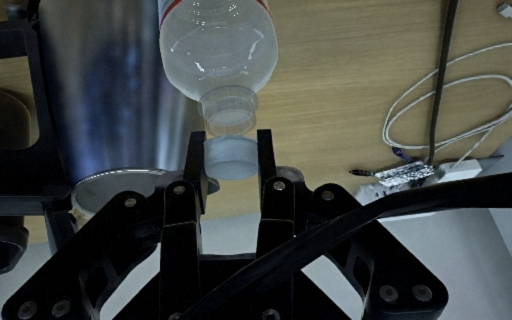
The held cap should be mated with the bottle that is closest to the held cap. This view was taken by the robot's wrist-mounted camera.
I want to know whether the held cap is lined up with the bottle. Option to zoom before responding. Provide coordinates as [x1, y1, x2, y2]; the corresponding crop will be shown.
[180, 80, 280, 180]
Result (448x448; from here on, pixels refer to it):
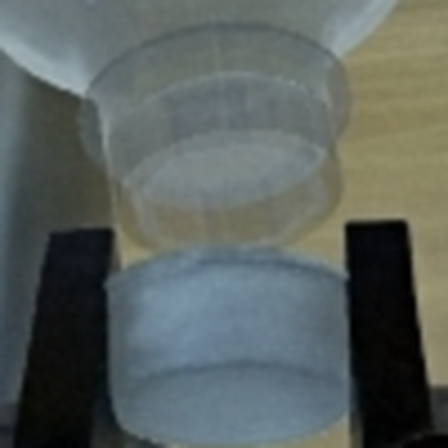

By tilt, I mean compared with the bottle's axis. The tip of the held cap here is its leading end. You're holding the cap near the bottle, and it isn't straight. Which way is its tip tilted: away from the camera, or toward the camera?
toward

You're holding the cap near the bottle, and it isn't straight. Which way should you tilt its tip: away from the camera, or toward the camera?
away

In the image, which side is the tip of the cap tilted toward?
Right

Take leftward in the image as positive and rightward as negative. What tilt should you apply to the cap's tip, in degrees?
6°

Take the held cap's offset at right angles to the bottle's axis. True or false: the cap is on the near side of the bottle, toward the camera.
False

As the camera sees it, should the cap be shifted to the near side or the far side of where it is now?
the near side

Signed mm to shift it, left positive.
-1.8 mm

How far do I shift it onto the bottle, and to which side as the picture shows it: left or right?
1.8 mm to the right

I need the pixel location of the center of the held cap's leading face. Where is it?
(229, 303)

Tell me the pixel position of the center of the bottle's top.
(230, 201)

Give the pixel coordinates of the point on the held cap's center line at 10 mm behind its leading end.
(231, 391)

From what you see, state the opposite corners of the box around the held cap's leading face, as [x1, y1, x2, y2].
[92, 244, 363, 355]

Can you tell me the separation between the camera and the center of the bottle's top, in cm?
19.3 cm

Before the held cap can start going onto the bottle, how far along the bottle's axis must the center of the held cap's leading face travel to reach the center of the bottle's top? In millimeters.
11.4 mm

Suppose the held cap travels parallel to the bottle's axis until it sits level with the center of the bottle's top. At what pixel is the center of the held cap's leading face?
(215, 215)

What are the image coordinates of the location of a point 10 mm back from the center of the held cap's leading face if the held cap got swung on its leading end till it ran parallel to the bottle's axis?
(241, 385)
